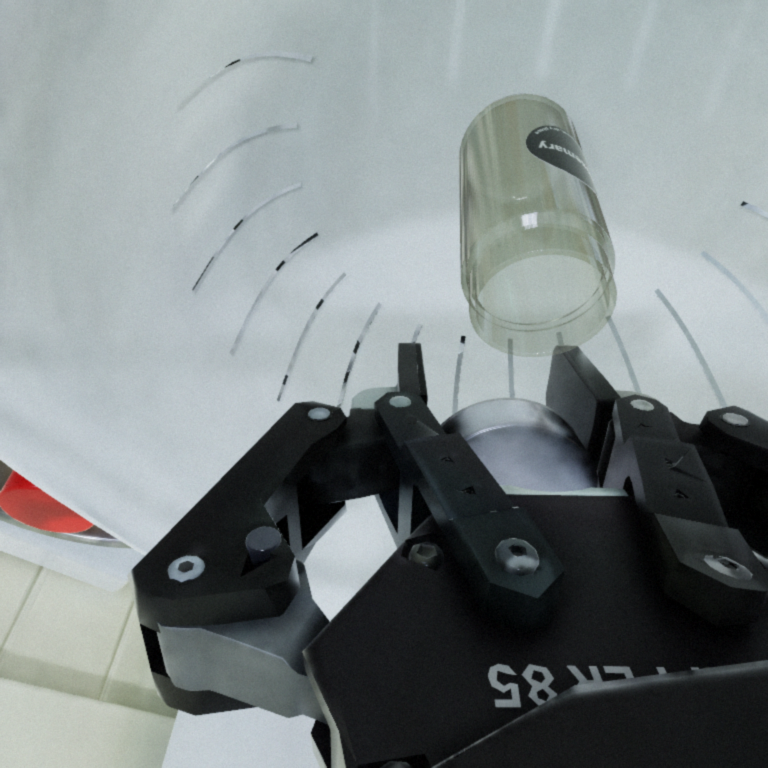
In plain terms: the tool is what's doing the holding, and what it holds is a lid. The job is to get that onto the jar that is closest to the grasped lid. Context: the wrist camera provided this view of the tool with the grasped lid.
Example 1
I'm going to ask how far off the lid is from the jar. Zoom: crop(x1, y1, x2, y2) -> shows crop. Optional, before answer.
crop(328, 170, 768, 610)
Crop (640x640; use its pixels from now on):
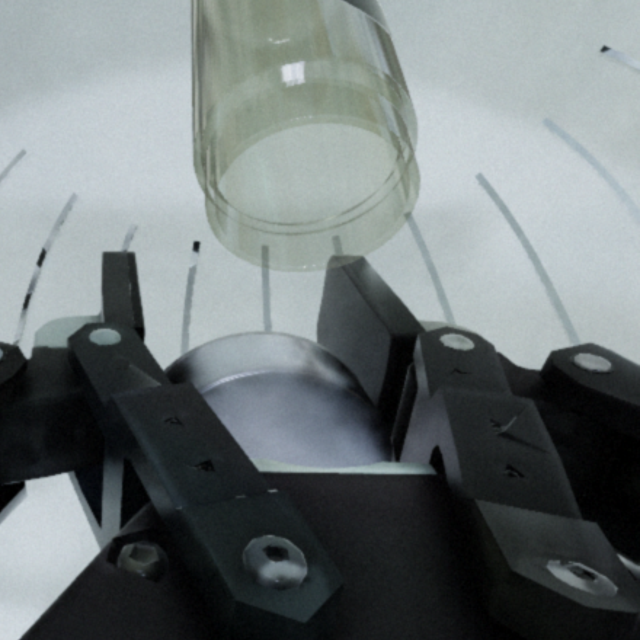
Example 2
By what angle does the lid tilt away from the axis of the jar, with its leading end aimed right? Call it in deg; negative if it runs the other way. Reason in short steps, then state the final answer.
Leading end at [249, 436]
10 mm back along its center line: [261, 468]
If it were straight, that would be at [252, 484]
The difference has a component of 11.2 px right
At about 5.73 px/mm, that's 11.2 / 5.73 = 2.0 mm
Its rear end leans asin(2.0 / 10) = 12° that way, so its leading end points left
=> -12
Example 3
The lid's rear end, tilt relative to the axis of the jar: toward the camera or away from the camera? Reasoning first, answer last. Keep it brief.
If it were straight, the lid would be seen about 59° from end-on
It's seen about 35° from end-on
Its rear end leans 59 - 35 = 24° toward the camera, so its leading end points away from the camera
=> Toward
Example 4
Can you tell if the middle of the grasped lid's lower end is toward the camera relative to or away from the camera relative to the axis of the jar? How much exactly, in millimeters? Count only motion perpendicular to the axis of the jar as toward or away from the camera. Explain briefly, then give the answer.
Leading end at [249, 436], jar at [310, 202]
Gap along the axis ≈ 33.6 mm
Pushed straight on, it lands at [241, 302]
Its miss has a component of 91.1 px away from the camera
Scale that way ≈ 3.46 px/mm
Offset = 91.1 / 3.46 = 26.3 mm
=> Away, 26.3 mm
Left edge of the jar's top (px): [205, 215]
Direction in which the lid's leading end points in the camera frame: [-0.01, -0.41, 0.91]
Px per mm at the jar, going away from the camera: 4.0
